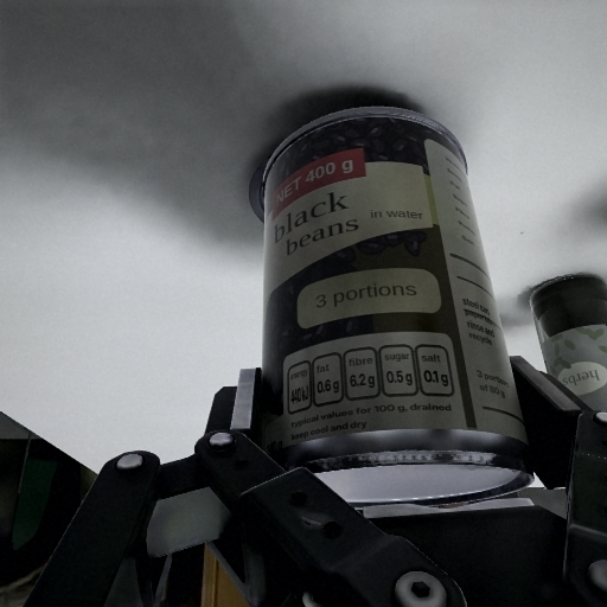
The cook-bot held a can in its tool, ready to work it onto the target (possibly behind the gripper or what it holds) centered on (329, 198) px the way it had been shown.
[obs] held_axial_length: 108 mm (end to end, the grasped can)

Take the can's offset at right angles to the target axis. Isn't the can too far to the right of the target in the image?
Yes
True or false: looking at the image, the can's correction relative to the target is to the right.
False
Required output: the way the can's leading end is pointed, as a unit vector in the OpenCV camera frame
[-0.02, -0.88, 0.48]
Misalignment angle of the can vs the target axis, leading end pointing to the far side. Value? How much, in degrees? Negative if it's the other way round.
0
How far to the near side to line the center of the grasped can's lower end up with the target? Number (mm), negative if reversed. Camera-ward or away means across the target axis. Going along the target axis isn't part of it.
-19
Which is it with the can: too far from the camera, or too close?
Too close to the camera, 19 mm.
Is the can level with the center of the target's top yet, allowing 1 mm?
No
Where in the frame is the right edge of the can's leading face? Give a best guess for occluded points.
(465, 177)
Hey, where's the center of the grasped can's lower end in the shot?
(362, 187)
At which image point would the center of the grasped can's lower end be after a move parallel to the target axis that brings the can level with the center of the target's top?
(360, 163)
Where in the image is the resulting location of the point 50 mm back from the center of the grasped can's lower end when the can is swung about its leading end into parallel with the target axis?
(374, 305)
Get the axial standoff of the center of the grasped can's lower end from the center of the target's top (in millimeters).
12 mm
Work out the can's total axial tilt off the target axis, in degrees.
0 degrees
